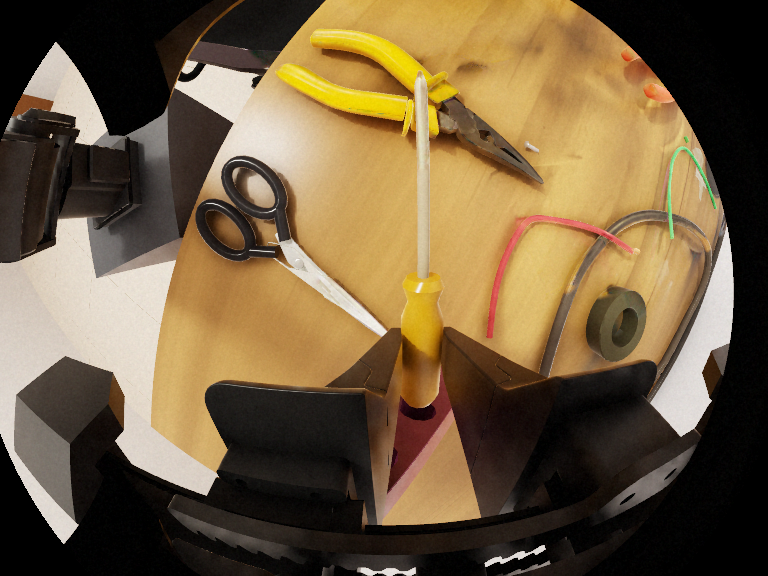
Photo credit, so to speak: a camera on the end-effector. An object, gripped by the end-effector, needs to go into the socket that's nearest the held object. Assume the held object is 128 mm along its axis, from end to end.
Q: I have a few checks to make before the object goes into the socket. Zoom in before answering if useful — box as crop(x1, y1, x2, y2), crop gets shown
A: crop(290, 240, 510, 460)
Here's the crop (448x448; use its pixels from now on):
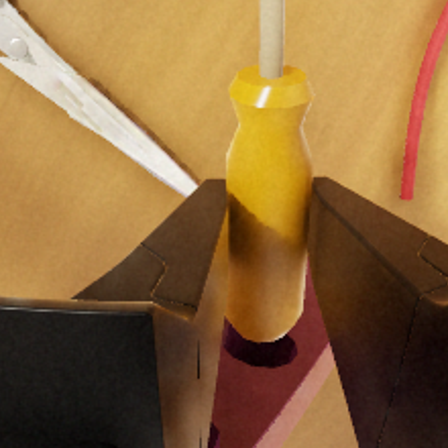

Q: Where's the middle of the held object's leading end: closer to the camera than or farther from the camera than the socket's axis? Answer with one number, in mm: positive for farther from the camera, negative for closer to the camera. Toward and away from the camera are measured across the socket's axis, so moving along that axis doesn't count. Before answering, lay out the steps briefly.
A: Leading end at (261, 326), socket at (259, 343)
Gap along the axis ≈ 10.3 mm
Pushed straight in, it lands at (251, 362)
Its miss has a component of 20.3 px closer to the camera
Scale that way ≈ 2.42 px/mm
Offset = 20.3 / 2.42 = 8.4 mm
Final answer: -8.4

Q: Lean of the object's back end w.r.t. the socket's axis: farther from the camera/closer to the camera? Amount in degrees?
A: Closer, 13 deg

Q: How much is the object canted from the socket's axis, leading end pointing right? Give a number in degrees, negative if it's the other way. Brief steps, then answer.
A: Leading end at (261, 326)
50 mm back along its center line: (270, 118)
If it were straight, that would be at (316, 107)
The difference has a component of 40.4 px left
At about 5.44 px/mm, that's 40.4 / 5.44 = 7.4 mm
Its back end leans asin(7.4 / 50) = 9° that way, so its leading end points right
Final answer: 9

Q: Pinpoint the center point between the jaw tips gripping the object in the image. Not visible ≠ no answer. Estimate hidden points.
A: (257, 203)

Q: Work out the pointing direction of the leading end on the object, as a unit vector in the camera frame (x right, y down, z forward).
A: [0.03, 0.93, 0.37]

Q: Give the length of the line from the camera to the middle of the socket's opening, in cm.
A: 14.2 cm

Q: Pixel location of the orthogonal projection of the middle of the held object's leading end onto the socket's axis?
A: (269, 308)
